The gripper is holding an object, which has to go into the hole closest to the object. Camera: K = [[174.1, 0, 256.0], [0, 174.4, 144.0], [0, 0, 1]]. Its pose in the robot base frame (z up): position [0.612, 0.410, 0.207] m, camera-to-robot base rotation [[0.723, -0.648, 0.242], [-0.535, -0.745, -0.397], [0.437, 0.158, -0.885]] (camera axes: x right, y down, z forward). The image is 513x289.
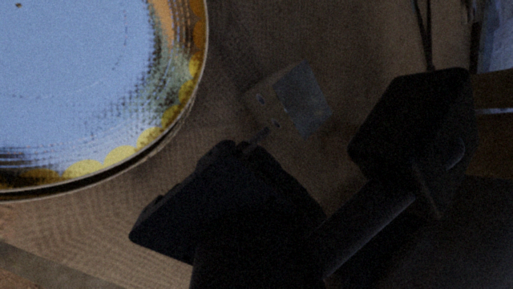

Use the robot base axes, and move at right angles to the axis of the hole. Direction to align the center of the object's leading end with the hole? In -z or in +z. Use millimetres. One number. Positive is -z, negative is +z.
-2.3
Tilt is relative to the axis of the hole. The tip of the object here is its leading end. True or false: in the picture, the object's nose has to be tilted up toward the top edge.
True
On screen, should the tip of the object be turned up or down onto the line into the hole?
up
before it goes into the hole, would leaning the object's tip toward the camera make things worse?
yes
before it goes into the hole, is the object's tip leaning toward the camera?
yes
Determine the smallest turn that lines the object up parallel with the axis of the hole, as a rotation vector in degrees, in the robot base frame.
[0, 11, 0]
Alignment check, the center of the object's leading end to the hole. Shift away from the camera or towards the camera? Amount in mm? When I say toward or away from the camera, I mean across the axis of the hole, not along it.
Unclear from this view: somewhere between 9.0 mm towards and 3.0 mm away. I'd look again from closer, or from another side.
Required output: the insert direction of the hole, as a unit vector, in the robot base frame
[1.00, 0.00, 0.00]
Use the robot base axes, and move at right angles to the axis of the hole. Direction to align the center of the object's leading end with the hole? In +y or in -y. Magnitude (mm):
+y, 0.4 mm
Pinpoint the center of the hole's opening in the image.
x=275, y=123
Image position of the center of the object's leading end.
x=269, y=129
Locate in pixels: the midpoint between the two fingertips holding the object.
x=243, y=148
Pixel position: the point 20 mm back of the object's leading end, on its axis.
x=254, y=140
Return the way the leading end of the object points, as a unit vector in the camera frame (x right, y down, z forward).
[0.79, -0.61, 0.07]
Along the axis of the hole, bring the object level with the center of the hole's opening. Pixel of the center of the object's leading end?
x=275, y=123
